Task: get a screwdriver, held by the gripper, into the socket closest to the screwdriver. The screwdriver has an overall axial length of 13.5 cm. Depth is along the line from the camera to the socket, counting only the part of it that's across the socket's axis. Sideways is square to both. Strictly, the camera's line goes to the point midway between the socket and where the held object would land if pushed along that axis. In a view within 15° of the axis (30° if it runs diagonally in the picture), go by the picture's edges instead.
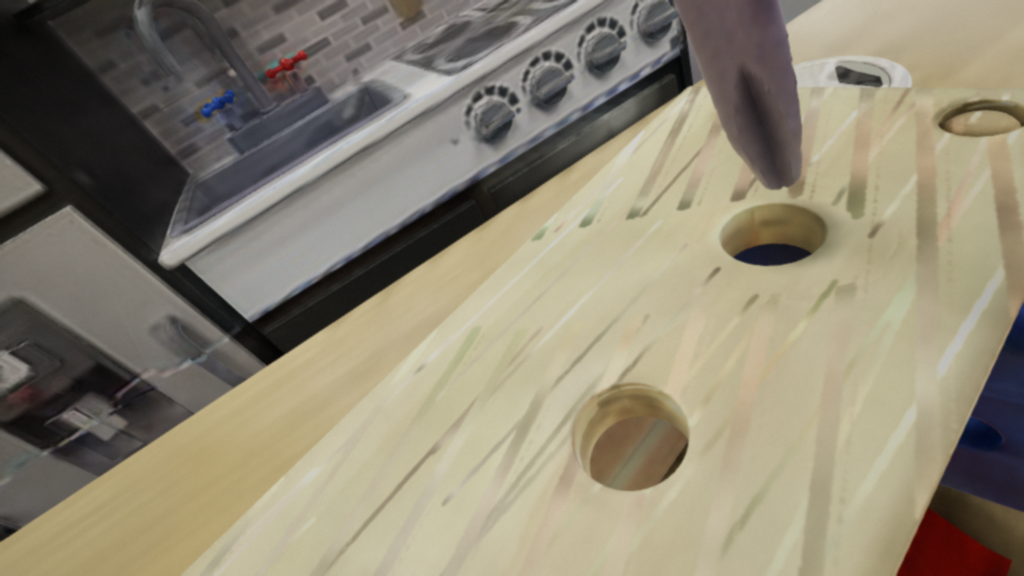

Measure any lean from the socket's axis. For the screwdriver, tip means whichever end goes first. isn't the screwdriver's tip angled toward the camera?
no
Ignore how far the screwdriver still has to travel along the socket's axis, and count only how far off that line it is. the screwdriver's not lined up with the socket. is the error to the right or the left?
to the right
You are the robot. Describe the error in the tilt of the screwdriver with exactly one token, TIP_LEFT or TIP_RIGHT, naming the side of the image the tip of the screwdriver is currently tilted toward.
TIP_RIGHT
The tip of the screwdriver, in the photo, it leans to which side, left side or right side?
right
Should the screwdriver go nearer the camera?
Yes
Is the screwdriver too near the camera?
No
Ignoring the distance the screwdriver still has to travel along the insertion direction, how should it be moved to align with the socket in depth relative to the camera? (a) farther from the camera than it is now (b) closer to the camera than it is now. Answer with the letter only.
b
